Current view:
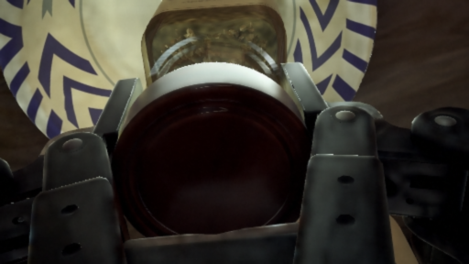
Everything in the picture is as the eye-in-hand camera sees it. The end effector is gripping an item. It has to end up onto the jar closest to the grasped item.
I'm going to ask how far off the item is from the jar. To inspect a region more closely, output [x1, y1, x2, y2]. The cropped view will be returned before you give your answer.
[80, 4, 340, 264]
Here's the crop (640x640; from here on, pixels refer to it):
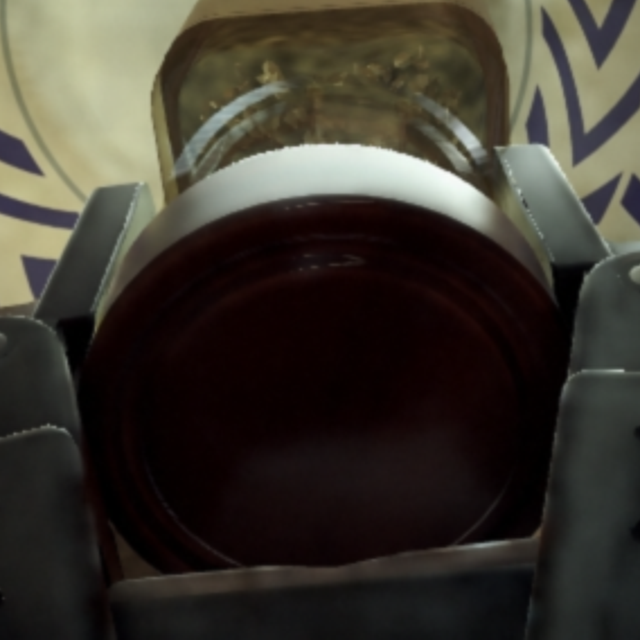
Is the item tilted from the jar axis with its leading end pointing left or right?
left
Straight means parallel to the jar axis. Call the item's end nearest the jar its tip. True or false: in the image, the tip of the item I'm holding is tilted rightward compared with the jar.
False
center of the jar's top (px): [332, 296]
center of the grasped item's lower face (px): [331, 361]
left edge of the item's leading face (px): [97, 353]
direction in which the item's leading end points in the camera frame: [-0.06, -0.47, 0.88]
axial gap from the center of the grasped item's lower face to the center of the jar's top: 14.2 mm
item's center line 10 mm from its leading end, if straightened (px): [327, 422]
